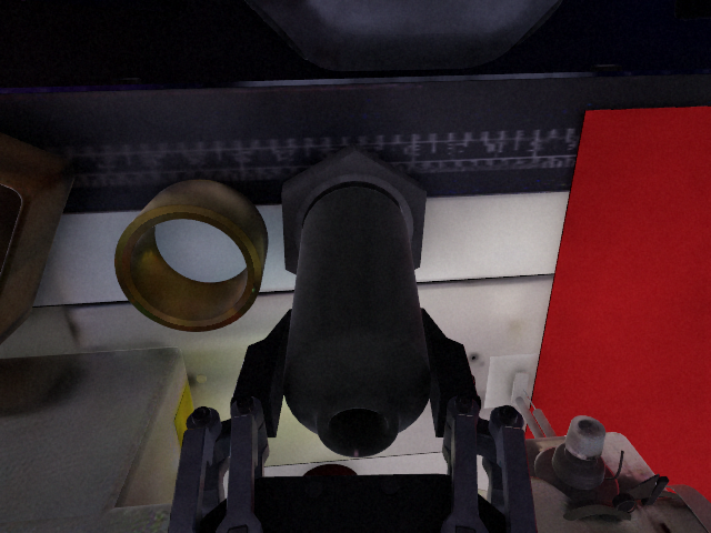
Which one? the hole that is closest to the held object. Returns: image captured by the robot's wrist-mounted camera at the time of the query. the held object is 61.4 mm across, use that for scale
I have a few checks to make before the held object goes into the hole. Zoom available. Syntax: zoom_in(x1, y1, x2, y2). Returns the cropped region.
zoom_in(170, 93, 610, 533)
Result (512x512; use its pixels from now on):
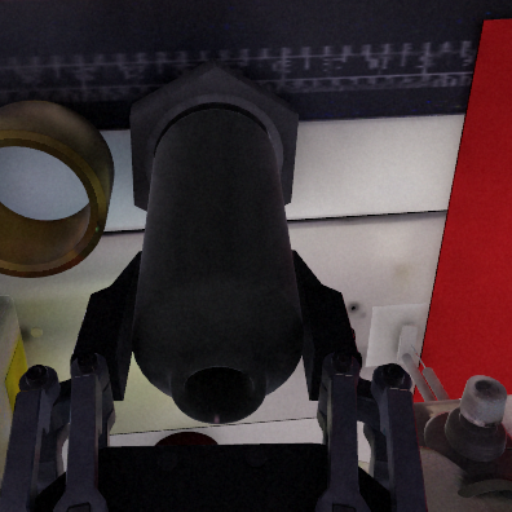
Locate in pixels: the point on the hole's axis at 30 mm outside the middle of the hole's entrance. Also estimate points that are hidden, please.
(220, 186)
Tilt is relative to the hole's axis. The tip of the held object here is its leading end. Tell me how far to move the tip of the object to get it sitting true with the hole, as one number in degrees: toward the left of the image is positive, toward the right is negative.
5°
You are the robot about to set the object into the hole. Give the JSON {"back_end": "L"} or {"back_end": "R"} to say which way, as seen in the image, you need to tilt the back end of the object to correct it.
{"back_end": "R"}
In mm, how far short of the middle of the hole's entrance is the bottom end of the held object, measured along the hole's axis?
3.5 mm
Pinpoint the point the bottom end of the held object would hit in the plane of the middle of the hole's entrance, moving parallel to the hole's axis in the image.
(214, 162)
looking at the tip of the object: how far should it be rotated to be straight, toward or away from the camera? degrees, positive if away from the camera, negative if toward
+3°
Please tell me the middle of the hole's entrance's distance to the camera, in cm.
28.5 cm
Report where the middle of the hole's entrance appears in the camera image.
(214, 162)
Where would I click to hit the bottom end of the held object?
(215, 165)
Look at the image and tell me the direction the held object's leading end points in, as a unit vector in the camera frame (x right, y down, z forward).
[-0.01, -0.50, 0.87]
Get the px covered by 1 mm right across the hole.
2.0
